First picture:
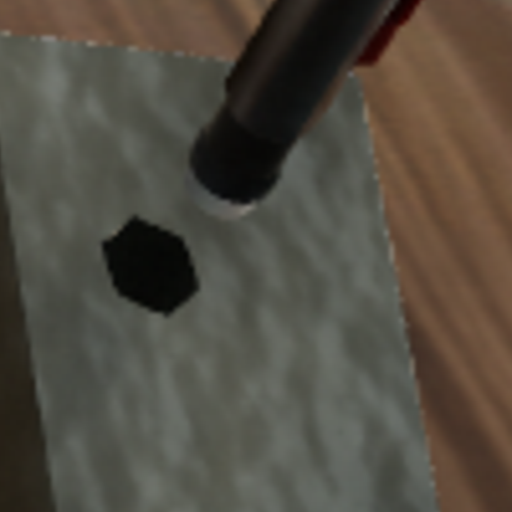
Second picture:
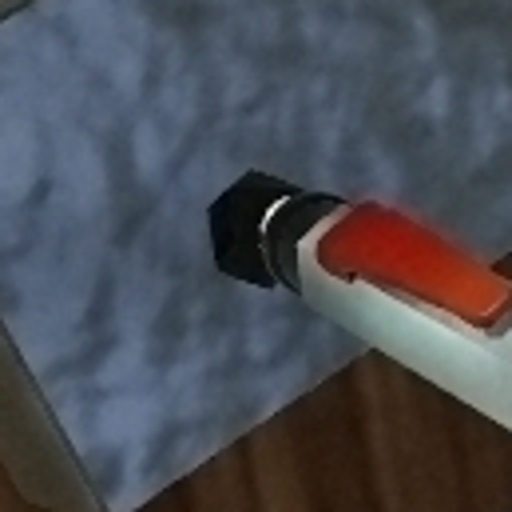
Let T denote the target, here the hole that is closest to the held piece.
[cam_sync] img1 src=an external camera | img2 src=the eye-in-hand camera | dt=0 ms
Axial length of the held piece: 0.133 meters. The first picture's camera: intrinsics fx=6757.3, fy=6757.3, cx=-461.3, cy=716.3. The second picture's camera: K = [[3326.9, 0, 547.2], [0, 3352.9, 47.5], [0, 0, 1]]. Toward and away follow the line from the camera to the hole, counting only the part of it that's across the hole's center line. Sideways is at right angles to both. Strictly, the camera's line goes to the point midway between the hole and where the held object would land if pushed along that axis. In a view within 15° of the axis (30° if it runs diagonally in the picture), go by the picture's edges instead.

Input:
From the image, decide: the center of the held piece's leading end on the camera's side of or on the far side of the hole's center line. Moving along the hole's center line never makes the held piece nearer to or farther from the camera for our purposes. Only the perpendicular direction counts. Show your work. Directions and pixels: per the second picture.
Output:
The second picture: leading end at [297, 234], hole at [260, 229]
The first picture: leading end at [216, 191], hole at [150, 266]
Let g be the gap along the axis, d the offset away from the second picture's camera, and s the offset downward in the second picture
s ≈ 0.2 mm
In the second picture it looks 2.8 mm out along the axis: 0.39 g + 0.92 d = 2.8
In the first picture it looks 8.3 mm out along the axis: 0.65 g - 0.74 d - 0.16 s = 8.3
Solving: g = 11.0 mm, d = -1.6 mm
Final answer: Camera's side
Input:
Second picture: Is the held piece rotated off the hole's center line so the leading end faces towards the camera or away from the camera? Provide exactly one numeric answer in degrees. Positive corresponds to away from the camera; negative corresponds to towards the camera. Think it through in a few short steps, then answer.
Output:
Leading end at [297, 234]
30 mm back along its center line: [436, 312]
If it were straight, that would be at [476, 246]
The difference has a component of 32.2 px towards the camera
At about 13.26 px/mm, that's 32.2 / 13.26 = 2.4 mm
Its tail end leans asin(2.4 / 30) = 5° that way, so its leading end points away from the camera
Final answer: 5
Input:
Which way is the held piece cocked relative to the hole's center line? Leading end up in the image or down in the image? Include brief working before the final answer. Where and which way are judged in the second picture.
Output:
Leading end at [297, 234]
30 mm back along its center line: [436, 312]
If it were straight, that would be at [476, 246]
The difference has a component of 67.8 px down in the image
At about 14.97 px/mm, that's 67.8 / 14.97 = 4.5 mm
Its tail end leans asin(4.5 / 30) = 9° that way, so its leading end points up in the image
Final answer: Up
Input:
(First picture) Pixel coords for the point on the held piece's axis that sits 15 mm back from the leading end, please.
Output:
[285, 80]
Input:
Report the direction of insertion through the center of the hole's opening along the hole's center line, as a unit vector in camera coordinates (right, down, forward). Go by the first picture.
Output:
[-0.39, 0.41, 0.82]
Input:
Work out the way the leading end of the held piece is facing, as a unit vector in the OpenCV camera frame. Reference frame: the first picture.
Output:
[-0.30, 0.55, 0.78]
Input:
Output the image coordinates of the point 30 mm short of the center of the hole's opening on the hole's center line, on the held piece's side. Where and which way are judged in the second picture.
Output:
[427, 240]
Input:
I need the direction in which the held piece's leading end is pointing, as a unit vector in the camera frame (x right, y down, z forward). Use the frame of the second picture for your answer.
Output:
[-0.38, -0.12, 0.92]
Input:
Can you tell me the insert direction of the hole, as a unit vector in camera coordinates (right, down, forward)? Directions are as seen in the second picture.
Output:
[-0.47, 0.02, 0.88]
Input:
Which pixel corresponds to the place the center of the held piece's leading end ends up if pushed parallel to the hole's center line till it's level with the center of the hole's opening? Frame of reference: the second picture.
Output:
[241, 230]
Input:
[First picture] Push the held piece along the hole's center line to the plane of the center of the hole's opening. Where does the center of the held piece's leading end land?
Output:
[156, 252]
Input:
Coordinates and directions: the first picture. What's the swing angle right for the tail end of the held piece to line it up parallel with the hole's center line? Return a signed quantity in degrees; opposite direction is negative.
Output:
9
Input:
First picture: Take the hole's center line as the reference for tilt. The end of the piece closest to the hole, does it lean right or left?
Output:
It leans right.
